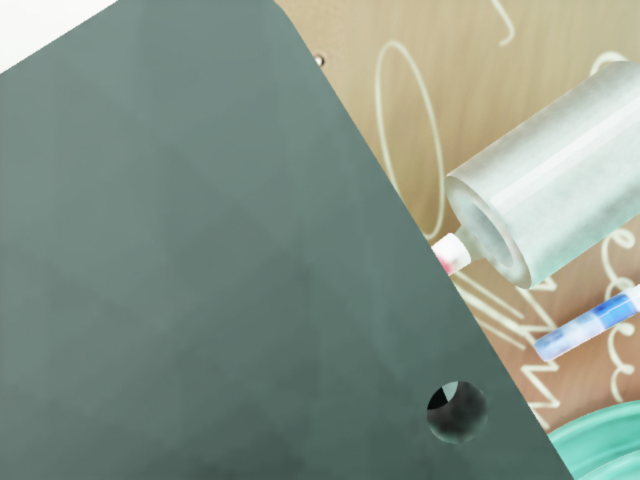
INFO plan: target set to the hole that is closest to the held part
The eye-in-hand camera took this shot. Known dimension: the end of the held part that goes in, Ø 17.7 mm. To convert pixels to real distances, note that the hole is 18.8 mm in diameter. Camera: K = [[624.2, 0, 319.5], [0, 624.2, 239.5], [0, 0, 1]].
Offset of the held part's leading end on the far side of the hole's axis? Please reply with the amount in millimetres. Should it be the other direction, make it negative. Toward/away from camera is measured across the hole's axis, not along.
4.3
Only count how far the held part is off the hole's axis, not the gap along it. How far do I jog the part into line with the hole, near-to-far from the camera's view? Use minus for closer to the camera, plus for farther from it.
-4.3 mm
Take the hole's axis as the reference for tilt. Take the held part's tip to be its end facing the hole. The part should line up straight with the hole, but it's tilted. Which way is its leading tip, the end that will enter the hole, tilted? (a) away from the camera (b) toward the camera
a
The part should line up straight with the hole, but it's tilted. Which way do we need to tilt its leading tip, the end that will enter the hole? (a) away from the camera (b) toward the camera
b
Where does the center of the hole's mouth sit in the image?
(485,232)
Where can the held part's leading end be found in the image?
(459,248)
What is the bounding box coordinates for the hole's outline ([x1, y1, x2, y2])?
[459, 197, 513, 267]
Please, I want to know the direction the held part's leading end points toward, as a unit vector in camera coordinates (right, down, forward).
[0.83, -0.55, 0.11]
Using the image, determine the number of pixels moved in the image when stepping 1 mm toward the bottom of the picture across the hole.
4.5
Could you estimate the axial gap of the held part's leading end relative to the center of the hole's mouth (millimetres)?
5.9
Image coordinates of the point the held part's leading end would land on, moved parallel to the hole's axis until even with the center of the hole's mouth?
(480,233)
